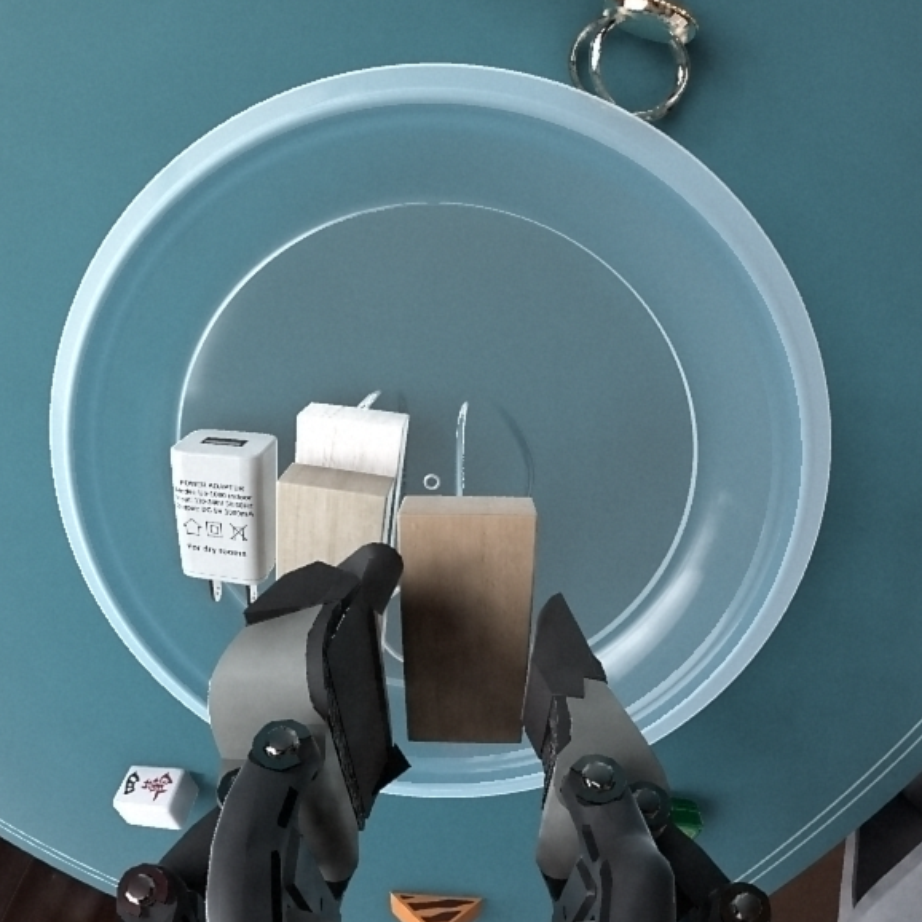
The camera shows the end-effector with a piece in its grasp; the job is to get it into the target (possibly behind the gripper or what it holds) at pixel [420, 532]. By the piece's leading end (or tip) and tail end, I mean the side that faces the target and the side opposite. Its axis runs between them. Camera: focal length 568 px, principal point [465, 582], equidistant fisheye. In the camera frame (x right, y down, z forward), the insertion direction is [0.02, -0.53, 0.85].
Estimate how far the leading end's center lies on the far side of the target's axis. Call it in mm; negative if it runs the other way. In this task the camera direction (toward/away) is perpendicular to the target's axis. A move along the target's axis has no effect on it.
12.6

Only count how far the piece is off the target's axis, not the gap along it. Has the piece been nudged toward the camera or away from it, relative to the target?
Away from it

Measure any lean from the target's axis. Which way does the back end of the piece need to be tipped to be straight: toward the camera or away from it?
The back end needs to be tipped away from the camera.

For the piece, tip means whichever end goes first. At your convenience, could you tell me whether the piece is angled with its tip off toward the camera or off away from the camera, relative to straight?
Away

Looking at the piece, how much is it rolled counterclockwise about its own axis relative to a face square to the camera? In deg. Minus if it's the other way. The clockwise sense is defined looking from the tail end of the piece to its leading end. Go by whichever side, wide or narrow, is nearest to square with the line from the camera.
1
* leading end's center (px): [466, 613]
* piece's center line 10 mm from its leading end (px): [466, 632]
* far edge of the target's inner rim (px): [403, 784]
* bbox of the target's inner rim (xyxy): [72, 102, 802, 786]
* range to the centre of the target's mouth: 14.7 cm

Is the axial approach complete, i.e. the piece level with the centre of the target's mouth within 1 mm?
no
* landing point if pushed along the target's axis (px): [467, 578]
